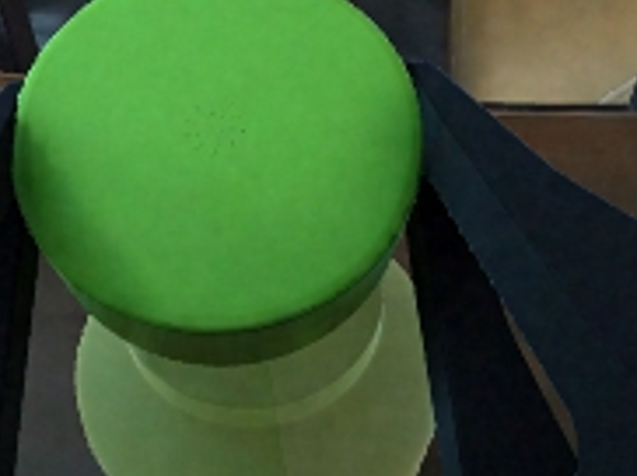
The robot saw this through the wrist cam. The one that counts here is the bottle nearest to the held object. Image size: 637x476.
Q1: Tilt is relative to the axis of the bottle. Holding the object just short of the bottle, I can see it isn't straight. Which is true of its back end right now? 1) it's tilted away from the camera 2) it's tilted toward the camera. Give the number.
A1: 2
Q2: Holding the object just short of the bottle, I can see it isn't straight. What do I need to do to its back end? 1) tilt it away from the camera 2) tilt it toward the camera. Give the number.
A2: 1
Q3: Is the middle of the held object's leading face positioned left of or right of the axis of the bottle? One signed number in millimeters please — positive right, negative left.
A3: -2.4
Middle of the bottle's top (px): (250, 285)
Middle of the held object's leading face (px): (222, 194)
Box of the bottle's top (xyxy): [116, 176, 385, 408]
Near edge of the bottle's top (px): (265, 407)
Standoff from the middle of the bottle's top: 24.1 mm
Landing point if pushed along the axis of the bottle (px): (233, 275)
